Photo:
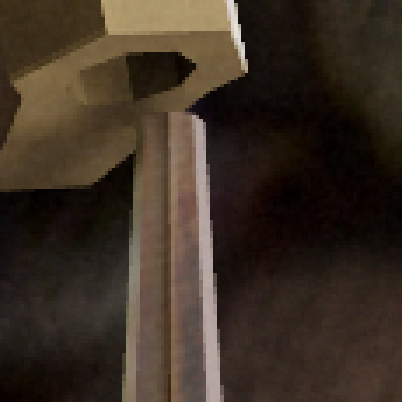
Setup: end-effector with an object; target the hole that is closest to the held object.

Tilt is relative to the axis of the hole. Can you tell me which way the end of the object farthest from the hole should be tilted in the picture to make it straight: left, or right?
Right
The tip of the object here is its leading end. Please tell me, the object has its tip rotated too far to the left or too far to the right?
Too far to the right.
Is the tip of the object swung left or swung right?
It's swung right.
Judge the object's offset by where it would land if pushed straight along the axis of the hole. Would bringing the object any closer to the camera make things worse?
No
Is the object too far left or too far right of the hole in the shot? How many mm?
Right, 2.7 mm
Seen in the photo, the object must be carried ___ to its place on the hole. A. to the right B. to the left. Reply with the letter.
B
